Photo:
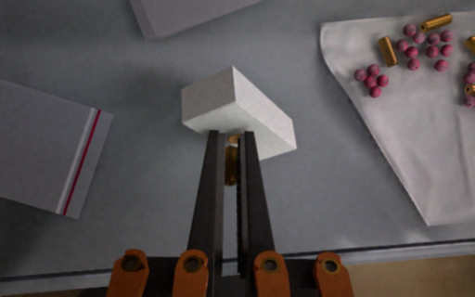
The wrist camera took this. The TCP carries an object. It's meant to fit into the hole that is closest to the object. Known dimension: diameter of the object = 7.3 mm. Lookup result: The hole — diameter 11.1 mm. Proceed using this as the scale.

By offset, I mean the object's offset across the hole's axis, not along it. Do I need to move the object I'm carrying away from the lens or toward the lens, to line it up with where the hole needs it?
I need to move it toward the lens.
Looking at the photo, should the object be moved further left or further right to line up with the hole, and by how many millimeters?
Further right, 5 mm
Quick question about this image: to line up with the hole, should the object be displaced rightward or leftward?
It should be displaced rightward.
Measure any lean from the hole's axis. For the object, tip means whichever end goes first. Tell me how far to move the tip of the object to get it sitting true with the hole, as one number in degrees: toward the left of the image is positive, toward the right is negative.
8°
